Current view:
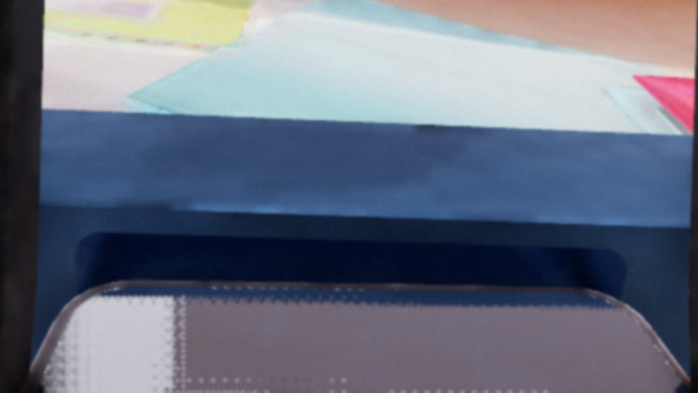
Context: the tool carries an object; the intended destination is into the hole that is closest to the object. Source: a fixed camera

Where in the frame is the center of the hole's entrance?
[354, 278]
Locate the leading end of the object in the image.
[353, 306]
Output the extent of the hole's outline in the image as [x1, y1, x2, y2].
[72, 231, 632, 321]
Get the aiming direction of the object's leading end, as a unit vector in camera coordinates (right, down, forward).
[-0.05, -0.30, 0.95]
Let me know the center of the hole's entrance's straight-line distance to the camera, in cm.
11.0 cm
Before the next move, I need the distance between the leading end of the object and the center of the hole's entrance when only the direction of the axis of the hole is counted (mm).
4
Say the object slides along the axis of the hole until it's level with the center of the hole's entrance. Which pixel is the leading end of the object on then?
[352, 289]
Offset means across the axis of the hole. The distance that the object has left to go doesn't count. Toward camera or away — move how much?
2 mm toward the camera.
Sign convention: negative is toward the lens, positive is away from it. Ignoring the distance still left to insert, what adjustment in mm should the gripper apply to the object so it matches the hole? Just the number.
-2
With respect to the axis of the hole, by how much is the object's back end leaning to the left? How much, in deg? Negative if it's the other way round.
-2
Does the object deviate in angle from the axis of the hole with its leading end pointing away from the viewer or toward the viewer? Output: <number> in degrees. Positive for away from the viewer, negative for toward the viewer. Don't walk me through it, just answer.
4
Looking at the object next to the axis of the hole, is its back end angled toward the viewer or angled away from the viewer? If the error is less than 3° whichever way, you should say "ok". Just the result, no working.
Toward
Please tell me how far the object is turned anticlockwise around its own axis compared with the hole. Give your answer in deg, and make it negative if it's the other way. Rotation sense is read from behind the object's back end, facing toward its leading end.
0
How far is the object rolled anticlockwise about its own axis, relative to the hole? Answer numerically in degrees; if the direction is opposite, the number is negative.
0
